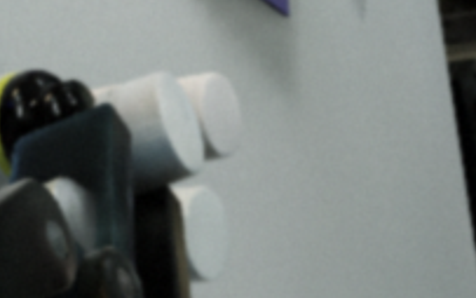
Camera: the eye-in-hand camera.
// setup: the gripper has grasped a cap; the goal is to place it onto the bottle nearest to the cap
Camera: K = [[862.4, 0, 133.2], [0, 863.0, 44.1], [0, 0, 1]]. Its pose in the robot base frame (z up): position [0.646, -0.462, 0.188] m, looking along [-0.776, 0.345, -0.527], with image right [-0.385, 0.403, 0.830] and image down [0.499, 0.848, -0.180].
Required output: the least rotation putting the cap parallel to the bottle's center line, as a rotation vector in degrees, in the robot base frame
[-3, 15, 0]
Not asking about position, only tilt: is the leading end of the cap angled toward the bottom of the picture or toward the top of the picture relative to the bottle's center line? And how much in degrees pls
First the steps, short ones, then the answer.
Leading end at (119, 143)
10 mm back along its center line: (164, 127)
If it were straight, that would be at (162, 136)
The difference has a component of 8.7 px toward the top of the picture
At about 5.2 px/mm, that's 8.7 / 5.2 = 1.7 mm
Its rear end leans asin(1.7 / 10) = 10° that way, so its leading end points toward the bottom of the picture
Final answer: down, 10°
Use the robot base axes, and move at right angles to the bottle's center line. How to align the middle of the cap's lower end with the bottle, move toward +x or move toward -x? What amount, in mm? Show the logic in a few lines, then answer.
Move toward the bottom of the picture ≈ -6.1 mm, along [0.50, 0.86, 0.00]
Move away from the viewer ≈ -1.6 mm, along [-0.86, 0.50, 0.00]
x: -6.1 × 0.5 + -1.6 × -0.86 = -1.7 mm
Final answer: -x, 1.7 mm
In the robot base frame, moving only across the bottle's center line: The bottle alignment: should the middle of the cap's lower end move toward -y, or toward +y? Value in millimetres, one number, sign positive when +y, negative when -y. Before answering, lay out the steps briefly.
Move toward the bottom of the picture ≈ -6.1 mm, along [0.50, 0.86, 0.00]
Move away from the viewer ≈ -1.6 mm, along [-0.86, 0.50, 0.00]
y: -6.1 × 0.86 + -1.6 × 0.5 = -6.0 mm
Final answer: -6.0
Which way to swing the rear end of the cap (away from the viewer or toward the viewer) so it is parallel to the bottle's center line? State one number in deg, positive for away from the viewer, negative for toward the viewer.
-12
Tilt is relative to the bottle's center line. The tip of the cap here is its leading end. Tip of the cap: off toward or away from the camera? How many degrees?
Toward, 12°
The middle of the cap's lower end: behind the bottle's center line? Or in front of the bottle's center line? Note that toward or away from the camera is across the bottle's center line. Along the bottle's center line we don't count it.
behind
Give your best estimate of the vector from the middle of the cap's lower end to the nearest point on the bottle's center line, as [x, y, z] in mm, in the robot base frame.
[-1.7, -6.1, 0.0]
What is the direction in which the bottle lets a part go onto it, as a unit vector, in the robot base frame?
[0.00, 0.00, -1.00]
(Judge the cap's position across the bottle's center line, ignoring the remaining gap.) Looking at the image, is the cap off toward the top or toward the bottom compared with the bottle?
It's off toward the bottom of the image.
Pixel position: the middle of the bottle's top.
(77, 118)
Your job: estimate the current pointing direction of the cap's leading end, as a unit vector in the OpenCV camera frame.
[-0.88, 0.34, 0.33]
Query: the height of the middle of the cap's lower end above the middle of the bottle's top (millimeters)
8.1 mm
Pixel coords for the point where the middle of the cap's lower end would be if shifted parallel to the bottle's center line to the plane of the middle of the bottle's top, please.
(86, 147)
